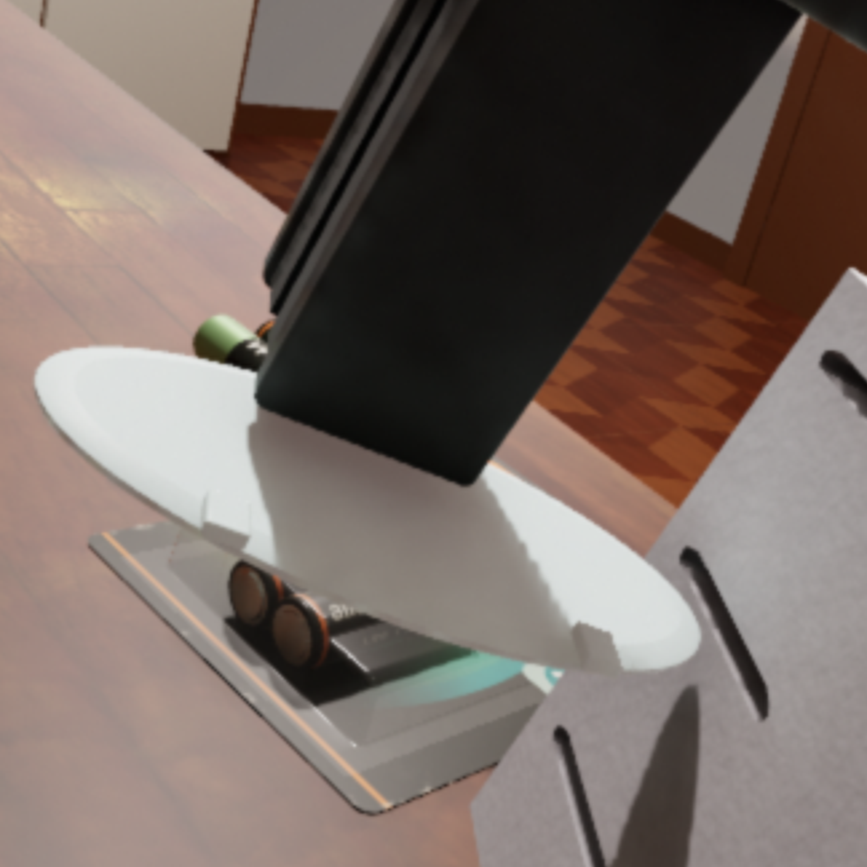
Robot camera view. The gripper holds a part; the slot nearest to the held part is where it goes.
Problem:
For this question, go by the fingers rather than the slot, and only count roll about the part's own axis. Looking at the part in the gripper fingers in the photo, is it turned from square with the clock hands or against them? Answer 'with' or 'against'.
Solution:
against
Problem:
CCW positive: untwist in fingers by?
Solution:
-5.6°
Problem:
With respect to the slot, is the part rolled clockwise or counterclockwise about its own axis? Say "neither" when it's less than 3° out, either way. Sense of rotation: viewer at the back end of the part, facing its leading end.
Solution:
neither
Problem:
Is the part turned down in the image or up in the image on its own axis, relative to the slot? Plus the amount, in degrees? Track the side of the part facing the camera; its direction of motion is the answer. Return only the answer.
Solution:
Down, 0.9°
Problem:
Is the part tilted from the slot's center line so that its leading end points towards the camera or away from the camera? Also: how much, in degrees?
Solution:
Towards, 0.8°
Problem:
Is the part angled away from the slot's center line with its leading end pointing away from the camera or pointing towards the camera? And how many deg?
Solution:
Towards, 0.8°
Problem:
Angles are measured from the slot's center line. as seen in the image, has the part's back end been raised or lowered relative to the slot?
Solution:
it's been lowered.
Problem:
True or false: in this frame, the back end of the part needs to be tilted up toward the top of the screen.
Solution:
True
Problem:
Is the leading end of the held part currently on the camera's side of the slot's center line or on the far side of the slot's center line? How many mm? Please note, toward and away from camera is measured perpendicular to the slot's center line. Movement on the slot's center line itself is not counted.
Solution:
Far side, 2 mm
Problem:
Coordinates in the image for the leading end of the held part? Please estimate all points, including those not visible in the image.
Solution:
(694, 621)
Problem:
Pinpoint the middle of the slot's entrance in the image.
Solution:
(722, 624)
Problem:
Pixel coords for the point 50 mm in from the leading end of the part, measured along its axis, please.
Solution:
(242, 452)
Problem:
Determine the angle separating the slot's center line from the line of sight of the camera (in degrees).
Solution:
58.9°
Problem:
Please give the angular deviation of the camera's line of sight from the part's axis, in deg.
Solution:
60.8°
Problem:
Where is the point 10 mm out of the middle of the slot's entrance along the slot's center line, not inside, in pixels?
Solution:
(644, 588)
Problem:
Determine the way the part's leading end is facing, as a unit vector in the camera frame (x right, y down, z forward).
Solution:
[0.85, 0.37, 0.38]
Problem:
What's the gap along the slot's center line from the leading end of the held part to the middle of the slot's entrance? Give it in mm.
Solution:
2 mm
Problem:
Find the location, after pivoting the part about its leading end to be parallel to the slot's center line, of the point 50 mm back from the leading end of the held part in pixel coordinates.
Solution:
(257, 422)
